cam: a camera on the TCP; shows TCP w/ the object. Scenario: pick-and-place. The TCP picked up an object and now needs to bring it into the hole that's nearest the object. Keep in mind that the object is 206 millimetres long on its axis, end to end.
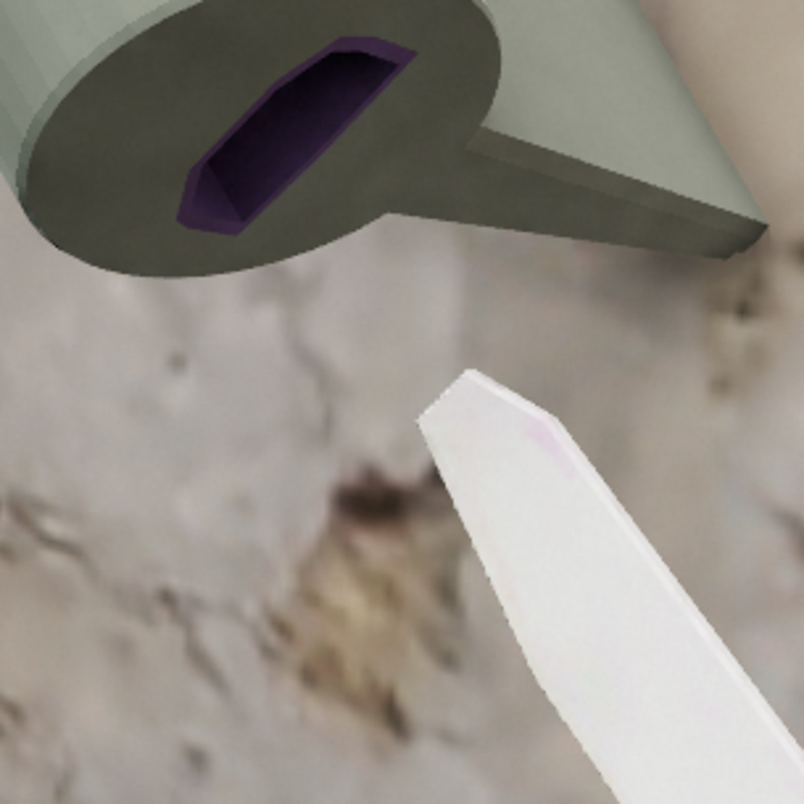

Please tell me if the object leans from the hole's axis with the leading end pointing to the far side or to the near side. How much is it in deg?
1 deg to the near side
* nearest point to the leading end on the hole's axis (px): [404, 347]
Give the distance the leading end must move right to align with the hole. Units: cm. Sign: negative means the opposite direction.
-0.09
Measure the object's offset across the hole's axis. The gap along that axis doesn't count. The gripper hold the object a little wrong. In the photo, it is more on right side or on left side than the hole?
Right side
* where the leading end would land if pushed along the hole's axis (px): [333, 203]
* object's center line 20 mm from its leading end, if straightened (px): [568, 604]
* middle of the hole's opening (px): [281, 137]
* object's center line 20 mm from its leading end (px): [584, 596]
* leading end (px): [445, 393]
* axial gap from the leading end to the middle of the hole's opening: 1.81 cm
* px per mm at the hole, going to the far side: 7.6
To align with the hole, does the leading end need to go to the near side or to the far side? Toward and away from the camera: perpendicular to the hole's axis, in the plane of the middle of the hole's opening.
near side
